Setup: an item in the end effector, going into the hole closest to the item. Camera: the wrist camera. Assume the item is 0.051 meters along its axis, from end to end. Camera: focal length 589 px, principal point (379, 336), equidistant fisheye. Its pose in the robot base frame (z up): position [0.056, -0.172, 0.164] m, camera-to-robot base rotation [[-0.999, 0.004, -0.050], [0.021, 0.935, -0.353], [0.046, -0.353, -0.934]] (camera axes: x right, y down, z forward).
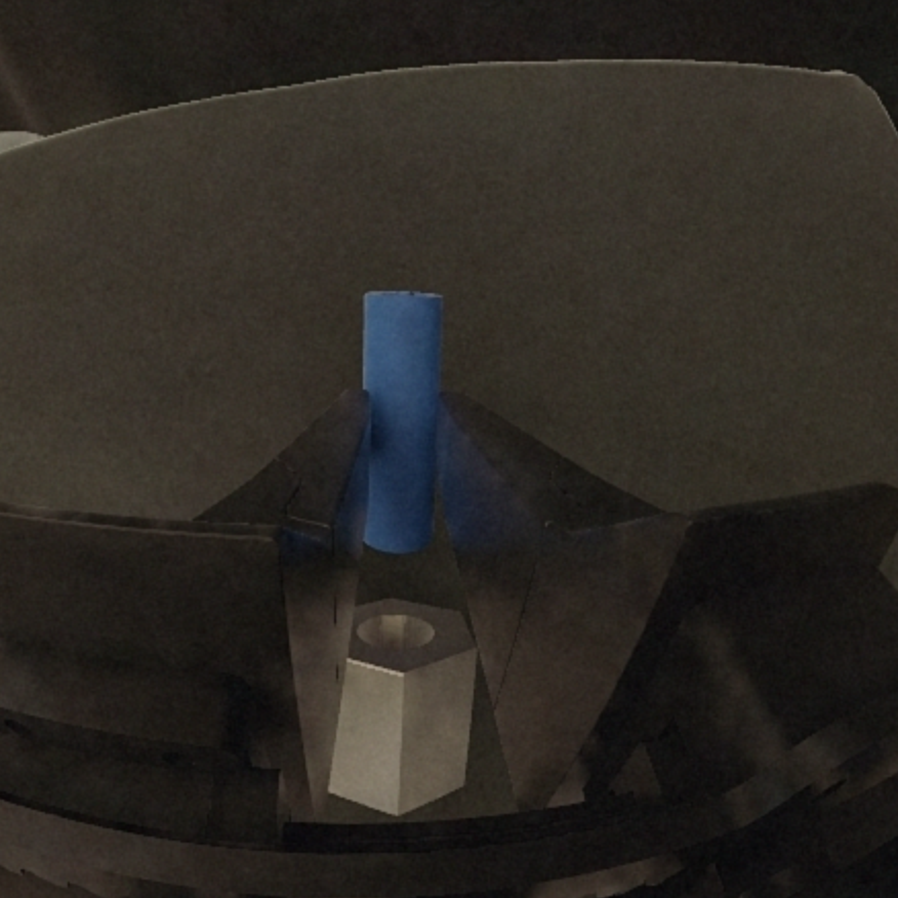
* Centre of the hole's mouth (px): (396, 631)
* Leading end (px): (397, 540)
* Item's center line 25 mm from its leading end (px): (401, 426)
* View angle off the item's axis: 62°
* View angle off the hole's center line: 62°
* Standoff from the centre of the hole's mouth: 21.0 mm
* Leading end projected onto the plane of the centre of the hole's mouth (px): (395, 629)
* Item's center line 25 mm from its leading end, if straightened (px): (400, 421)
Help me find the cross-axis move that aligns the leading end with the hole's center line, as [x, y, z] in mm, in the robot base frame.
[-0.1, 0.2, 0.6]
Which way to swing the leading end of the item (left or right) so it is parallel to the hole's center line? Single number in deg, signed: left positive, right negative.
0
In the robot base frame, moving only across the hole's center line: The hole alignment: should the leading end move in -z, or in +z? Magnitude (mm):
0.6 mm +z
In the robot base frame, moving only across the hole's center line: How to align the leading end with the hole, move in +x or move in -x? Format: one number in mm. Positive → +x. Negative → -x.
-0.1
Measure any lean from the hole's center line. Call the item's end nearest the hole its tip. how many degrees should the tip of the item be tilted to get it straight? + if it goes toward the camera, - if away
+9°
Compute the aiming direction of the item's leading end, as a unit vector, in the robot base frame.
[0.01, 0.87, -0.49]
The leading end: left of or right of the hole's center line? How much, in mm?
0.2 mm left
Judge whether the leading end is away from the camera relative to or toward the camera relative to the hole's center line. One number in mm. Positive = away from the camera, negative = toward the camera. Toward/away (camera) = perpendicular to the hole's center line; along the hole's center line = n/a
0.6
